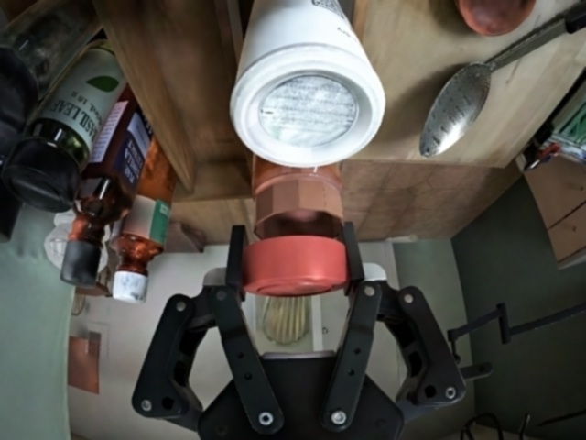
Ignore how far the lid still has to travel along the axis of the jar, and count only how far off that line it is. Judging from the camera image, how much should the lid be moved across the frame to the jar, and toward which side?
3.7 mm toward the right
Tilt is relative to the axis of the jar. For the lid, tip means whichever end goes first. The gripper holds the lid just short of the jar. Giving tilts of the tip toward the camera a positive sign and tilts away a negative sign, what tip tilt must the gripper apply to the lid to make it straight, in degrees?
-2°
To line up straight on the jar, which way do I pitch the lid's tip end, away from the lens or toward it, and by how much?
Away from the lens, 2°
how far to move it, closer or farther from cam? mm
closer, 4.6 mm
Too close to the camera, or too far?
Too far.
